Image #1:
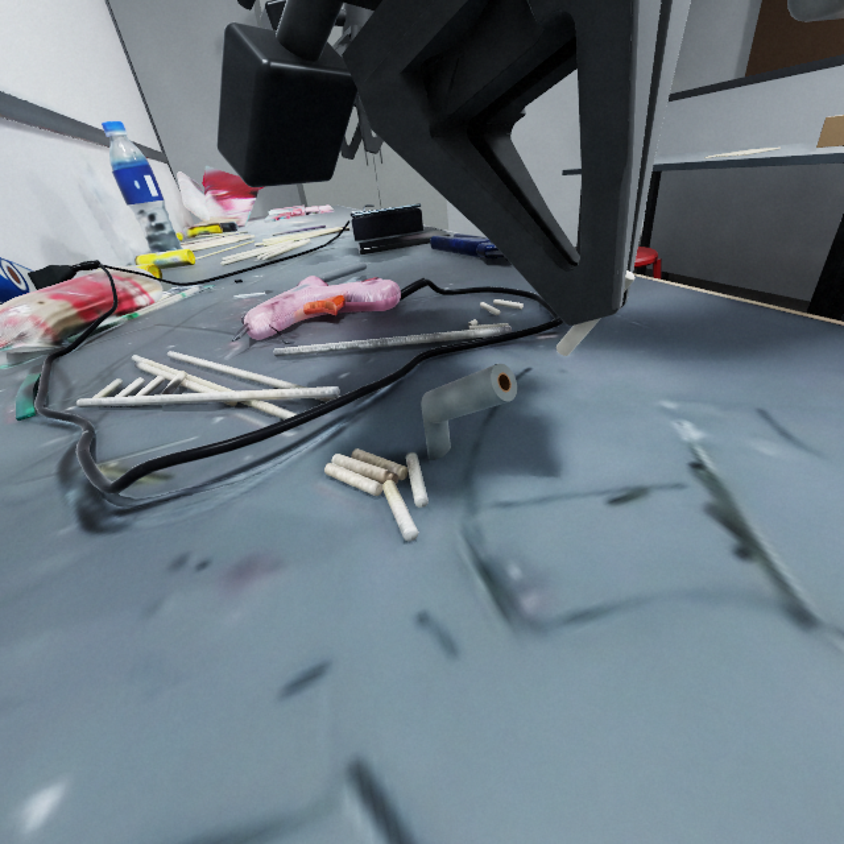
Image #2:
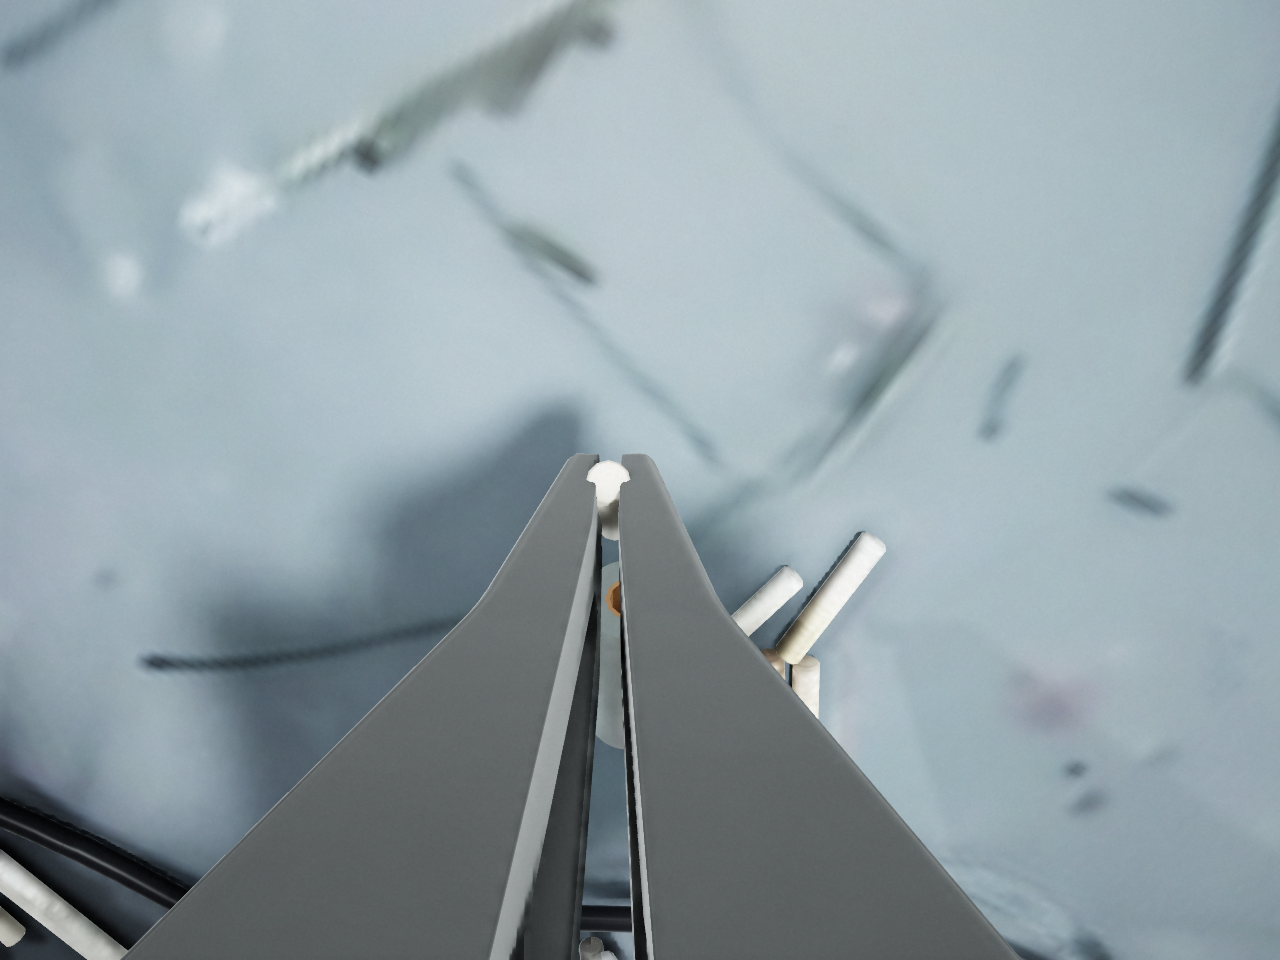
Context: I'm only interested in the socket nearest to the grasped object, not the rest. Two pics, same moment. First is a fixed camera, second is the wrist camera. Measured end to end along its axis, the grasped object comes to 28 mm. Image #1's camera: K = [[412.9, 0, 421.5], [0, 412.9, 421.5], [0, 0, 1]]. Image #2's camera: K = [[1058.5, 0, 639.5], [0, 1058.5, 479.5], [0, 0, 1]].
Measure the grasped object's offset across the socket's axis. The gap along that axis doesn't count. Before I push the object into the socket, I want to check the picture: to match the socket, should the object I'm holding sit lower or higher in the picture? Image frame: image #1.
lower
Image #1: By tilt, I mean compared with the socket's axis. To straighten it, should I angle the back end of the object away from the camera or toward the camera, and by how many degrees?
Away from the camera, 4 degrees
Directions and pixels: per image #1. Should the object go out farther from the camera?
No
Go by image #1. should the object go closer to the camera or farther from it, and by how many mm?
closer to the camera, 1.5 mm
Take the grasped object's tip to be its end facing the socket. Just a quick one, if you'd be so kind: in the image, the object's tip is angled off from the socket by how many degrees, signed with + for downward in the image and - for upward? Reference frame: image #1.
+27°
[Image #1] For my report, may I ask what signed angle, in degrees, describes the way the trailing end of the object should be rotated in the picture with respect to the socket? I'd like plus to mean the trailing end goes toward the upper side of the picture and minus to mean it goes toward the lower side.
-27°
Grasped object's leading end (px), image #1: (561, 351)
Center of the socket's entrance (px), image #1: (504, 382)
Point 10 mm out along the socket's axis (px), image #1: (528, 374)
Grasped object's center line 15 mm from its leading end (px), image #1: (594, 313)
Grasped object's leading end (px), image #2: (614, 523)
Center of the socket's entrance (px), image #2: (629, 598)
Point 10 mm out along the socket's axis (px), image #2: (630, 560)
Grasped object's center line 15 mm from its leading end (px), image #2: (611, 503)
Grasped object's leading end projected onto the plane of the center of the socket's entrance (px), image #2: (615, 615)
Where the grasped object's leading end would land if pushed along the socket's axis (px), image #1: (503, 373)
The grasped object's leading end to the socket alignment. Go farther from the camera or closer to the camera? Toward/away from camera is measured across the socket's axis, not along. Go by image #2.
Farther
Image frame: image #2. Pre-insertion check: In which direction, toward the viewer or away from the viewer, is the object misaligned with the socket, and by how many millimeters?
Toward the viewer, 2.8 mm
